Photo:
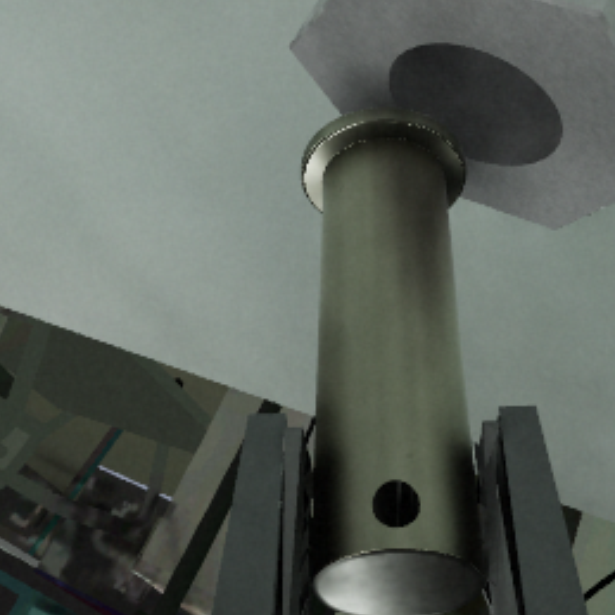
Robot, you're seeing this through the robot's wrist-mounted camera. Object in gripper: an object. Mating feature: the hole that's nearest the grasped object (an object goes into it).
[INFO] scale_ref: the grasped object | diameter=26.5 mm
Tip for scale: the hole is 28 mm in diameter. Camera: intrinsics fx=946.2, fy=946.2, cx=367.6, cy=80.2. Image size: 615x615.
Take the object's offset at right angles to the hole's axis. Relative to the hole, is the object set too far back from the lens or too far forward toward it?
Too far back from the lens, 15.4 mm.
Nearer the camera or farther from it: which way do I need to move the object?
Nearer the camera.
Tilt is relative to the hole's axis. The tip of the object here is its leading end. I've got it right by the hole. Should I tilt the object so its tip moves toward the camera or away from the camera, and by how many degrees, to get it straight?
Tip toward the camera, 18°
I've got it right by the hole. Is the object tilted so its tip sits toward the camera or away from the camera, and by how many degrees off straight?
Tip away from the camera, 18°
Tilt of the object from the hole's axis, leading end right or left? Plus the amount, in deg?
Left, 21 deg
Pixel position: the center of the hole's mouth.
[472, 108]
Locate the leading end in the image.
[383, 165]
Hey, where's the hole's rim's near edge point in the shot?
[499, 58]
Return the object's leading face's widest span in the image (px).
163 px
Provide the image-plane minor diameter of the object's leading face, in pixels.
113 px
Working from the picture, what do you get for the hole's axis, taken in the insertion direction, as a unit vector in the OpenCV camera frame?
[0.41, -0.73, 0.55]
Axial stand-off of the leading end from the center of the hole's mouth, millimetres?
7.2 mm
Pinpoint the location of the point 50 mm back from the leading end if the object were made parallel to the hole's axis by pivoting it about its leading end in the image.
[234, 457]
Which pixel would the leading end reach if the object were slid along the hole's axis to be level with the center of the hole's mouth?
[400, 131]
